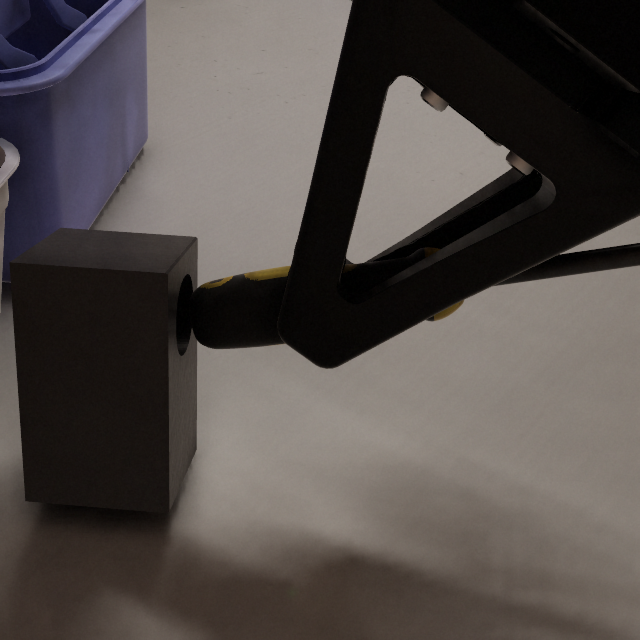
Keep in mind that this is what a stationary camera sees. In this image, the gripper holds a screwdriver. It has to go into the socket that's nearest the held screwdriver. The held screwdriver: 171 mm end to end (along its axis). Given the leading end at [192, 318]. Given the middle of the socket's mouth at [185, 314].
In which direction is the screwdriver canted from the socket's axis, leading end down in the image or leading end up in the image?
down
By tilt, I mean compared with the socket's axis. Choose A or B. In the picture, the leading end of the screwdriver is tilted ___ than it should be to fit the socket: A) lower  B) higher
A
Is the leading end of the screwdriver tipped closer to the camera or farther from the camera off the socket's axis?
farther
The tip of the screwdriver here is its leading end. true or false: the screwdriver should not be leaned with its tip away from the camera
true
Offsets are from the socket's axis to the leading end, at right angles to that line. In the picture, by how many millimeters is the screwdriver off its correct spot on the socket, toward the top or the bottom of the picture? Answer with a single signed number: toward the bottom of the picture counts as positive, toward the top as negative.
+0.7 mm
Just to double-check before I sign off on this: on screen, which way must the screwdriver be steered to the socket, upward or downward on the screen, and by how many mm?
Upward, 0.7 mm
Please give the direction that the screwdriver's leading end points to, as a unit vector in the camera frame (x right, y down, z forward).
[-0.98, 0.14, 0.13]
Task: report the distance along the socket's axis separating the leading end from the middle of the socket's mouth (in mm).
1.9 mm
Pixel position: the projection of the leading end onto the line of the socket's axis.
[193, 315]
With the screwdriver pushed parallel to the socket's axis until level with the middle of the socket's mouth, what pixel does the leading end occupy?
[184, 317]
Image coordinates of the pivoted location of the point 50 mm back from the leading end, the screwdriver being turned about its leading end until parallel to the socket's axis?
[407, 334]
